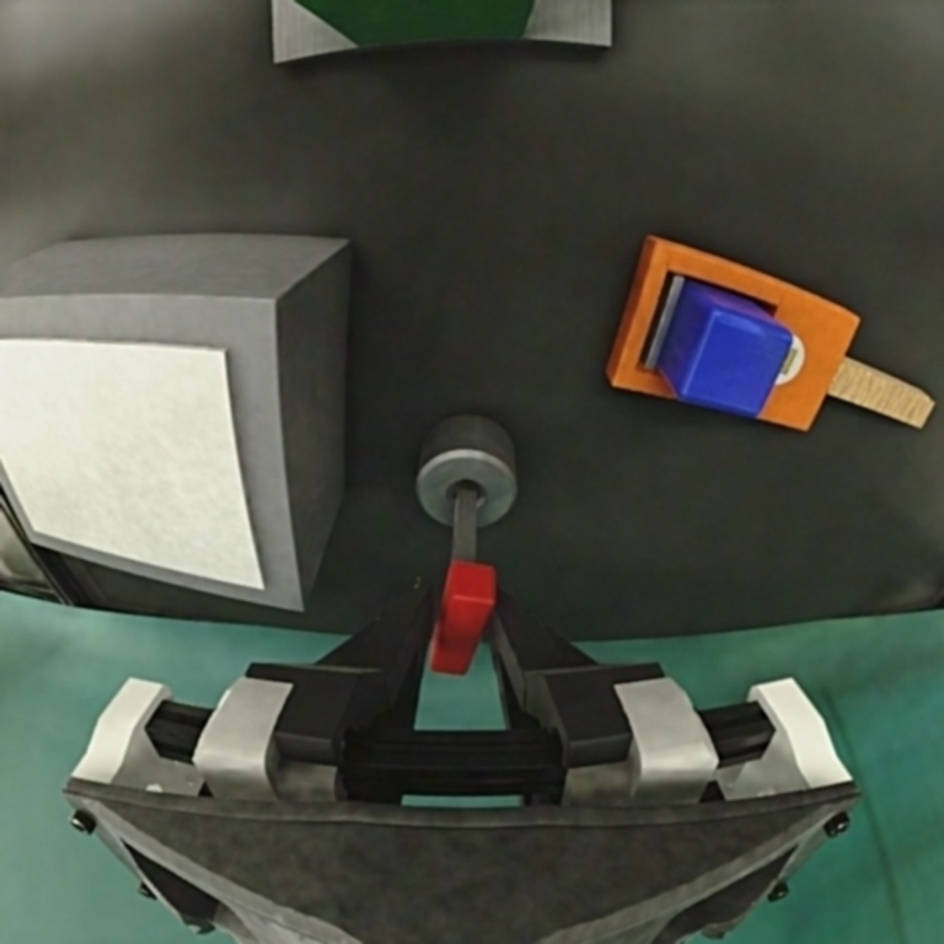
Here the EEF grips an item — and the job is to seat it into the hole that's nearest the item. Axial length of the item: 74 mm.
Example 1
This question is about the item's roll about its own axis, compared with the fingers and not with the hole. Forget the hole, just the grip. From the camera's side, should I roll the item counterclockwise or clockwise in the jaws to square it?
counterclockwise
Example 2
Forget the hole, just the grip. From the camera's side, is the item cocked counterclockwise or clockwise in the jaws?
clockwise
